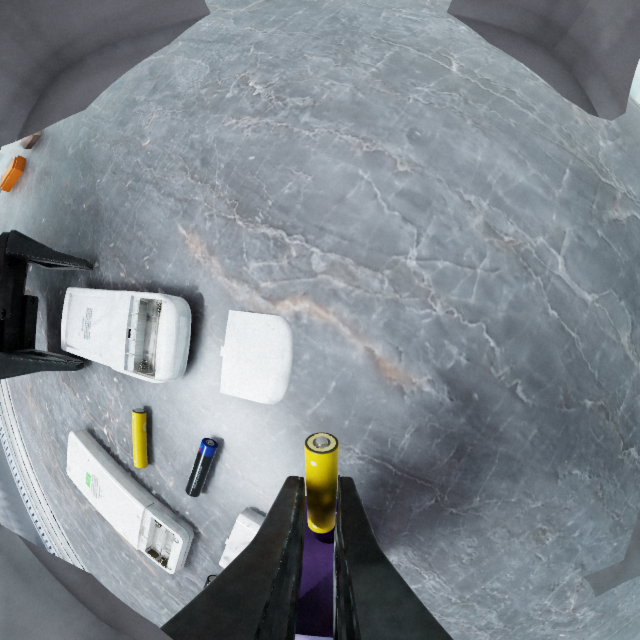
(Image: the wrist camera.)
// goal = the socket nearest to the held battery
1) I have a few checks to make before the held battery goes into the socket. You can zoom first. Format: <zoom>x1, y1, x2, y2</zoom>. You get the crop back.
<zoom>240, 430, 380, 570</zoom>
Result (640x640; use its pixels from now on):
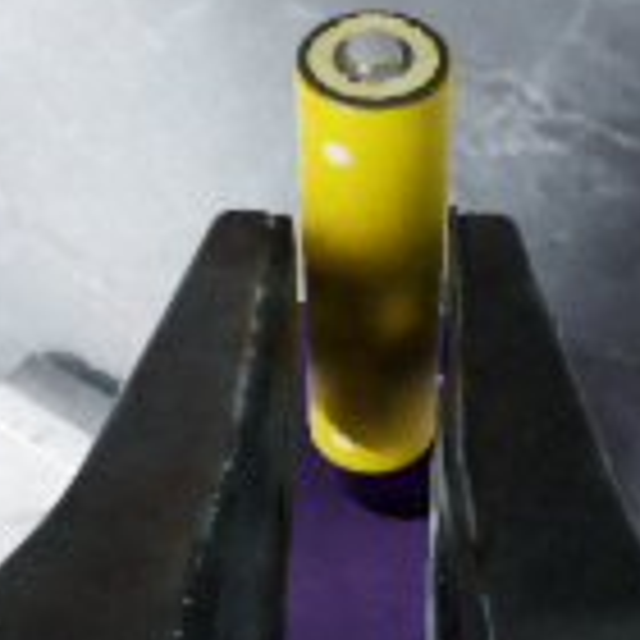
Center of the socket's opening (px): [413, 443]
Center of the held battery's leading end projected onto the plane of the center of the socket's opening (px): [373, 448]
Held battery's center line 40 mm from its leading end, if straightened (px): [364, 134]
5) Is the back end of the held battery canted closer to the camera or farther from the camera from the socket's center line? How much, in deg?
Farther, 6°
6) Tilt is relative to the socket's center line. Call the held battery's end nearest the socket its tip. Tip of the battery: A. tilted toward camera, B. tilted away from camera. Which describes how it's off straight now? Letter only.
A
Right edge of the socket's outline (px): [503, 441]
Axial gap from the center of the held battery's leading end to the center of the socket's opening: 3.1 mm
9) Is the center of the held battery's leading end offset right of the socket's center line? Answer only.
No
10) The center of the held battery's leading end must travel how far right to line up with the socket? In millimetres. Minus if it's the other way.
3.3
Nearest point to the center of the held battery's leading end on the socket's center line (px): [413, 427]
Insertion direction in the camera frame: [0.02, 0.91, 0.41]
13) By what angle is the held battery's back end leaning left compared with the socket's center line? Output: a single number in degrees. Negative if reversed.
-1
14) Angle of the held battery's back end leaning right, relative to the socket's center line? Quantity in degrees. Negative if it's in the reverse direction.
1
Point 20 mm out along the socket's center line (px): [415, 322]
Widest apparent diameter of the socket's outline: 180 px
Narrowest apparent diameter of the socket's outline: 147 px
